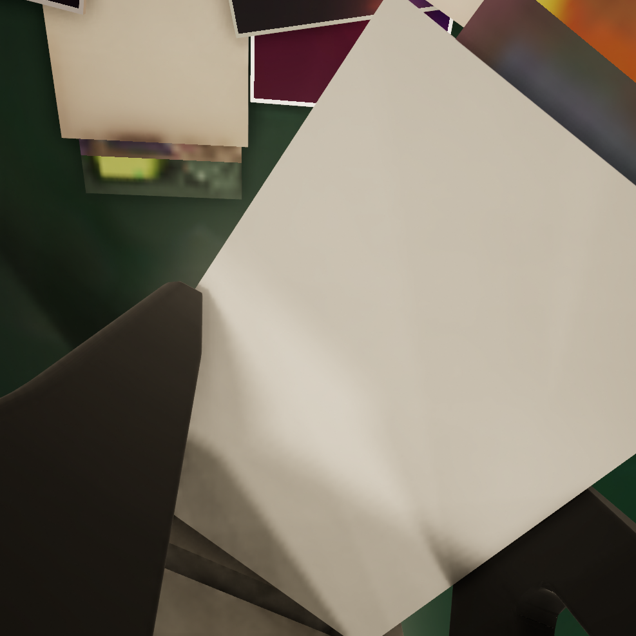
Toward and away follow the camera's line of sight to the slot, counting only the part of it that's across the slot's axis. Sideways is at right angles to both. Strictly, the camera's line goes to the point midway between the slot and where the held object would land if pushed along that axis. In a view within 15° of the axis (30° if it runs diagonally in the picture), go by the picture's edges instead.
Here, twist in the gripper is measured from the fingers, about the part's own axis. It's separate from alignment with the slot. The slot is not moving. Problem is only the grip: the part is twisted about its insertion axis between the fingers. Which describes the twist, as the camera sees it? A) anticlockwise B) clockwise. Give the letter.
B

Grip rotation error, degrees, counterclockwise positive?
-16°

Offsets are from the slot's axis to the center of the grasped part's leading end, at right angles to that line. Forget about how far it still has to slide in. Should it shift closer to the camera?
No

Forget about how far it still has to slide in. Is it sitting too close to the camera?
Yes

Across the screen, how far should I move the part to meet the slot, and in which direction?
2.5 mm to the right

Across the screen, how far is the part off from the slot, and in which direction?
2.5 mm to the left

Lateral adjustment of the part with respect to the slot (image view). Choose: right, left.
Right

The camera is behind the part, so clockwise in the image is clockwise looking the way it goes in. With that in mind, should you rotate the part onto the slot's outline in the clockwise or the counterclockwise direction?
Rotate it in the counterclockwise direction.

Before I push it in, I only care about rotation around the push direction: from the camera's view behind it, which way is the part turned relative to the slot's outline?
Clockwise

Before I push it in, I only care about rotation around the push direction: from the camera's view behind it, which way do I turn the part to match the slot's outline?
Counterclockwise

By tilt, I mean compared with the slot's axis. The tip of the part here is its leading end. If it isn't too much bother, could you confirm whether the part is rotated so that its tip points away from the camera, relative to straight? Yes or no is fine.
Yes
